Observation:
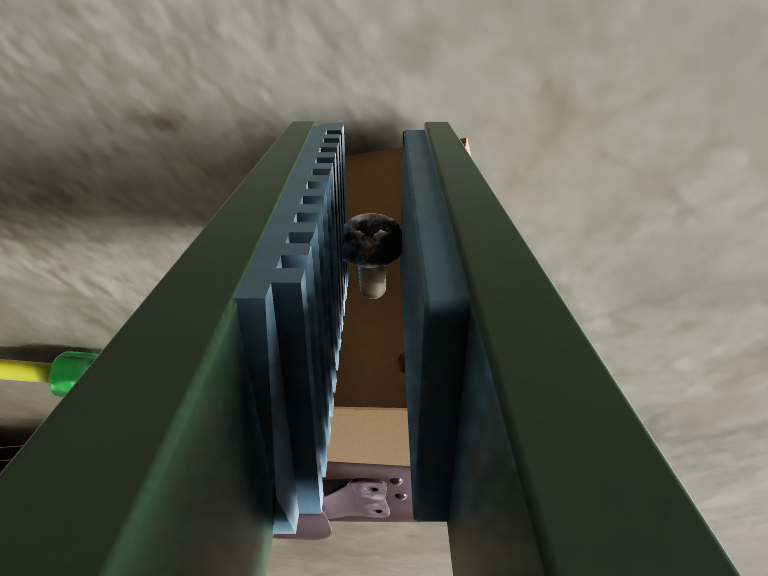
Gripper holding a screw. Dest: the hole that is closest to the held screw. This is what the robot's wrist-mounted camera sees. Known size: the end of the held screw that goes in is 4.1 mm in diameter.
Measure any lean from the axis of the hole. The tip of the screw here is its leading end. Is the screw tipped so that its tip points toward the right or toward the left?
Its tip points toward the left.

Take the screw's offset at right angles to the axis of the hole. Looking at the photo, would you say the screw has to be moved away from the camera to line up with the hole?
Yes

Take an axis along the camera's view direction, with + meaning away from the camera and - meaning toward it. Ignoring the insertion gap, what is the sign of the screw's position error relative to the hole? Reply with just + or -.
-
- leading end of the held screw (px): (373, 290)
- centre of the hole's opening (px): (410, 361)
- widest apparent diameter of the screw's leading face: 26 px
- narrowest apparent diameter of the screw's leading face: 20 px
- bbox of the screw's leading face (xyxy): [359, 280, 386, 300]
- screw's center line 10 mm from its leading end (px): (370, 245)
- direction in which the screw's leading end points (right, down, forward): [0.02, 0.66, 0.75]
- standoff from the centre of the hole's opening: 0.024 m
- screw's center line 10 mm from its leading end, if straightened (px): (352, 247)
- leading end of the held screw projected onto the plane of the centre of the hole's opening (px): (411, 368)
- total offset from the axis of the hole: 0.002 m
